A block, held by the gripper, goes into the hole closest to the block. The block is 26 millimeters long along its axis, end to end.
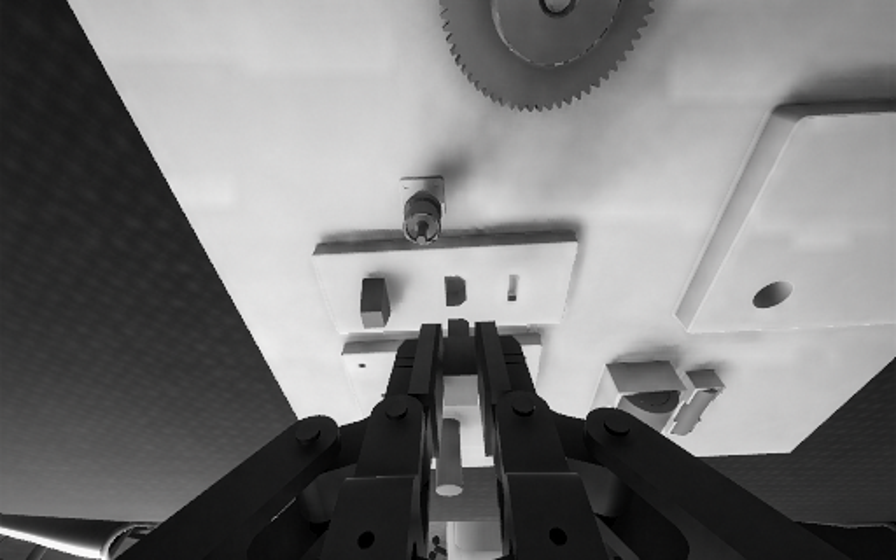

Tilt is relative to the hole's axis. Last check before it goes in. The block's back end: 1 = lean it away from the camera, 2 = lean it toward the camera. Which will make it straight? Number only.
2
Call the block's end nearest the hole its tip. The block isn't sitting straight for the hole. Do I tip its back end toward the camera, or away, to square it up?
Toward
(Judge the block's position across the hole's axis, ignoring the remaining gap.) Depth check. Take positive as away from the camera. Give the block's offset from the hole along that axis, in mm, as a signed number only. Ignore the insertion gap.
-3.8
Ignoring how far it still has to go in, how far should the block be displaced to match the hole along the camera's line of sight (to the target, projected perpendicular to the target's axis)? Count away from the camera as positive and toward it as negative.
+3.8 mm
